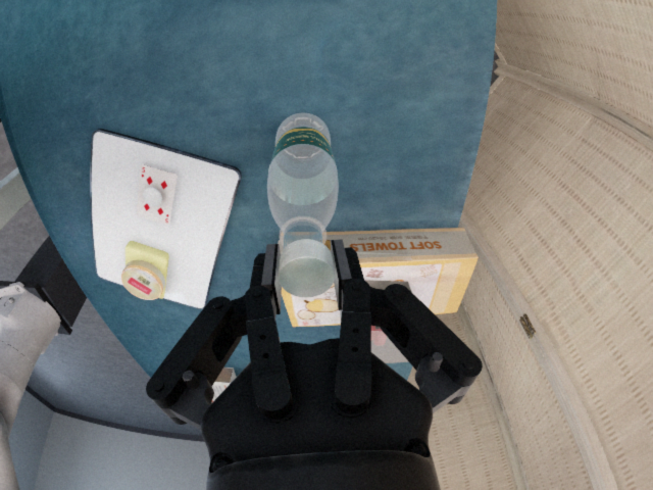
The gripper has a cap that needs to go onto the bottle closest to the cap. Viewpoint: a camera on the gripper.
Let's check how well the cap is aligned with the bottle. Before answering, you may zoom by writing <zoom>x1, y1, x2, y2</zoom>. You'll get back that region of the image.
<zoom>260, 190, 370, 300</zoom>
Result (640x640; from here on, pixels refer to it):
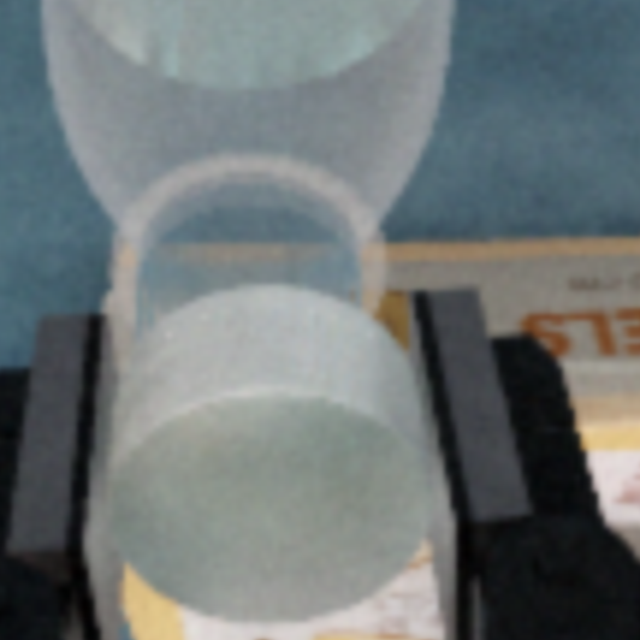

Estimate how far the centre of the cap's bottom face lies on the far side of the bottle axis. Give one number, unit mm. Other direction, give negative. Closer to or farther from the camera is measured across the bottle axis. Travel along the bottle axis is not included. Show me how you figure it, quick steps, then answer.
Leading end at [266, 405], bottle at [250, 373]
Gap along the axis ≈ 7.2 mm
Pushed straight on, it lands at [265, 359]
Its miss has a component of 13.4 px nearer to the camera
Scale that way ≈ 7.28 px/mm
Offset = 13.4 / 7.28 = 1.8 mm
Answer: -1.8
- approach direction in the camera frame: [-0.07, -0.63, 0.77]
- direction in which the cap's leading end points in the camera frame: [-0.07, -0.61, 0.79]
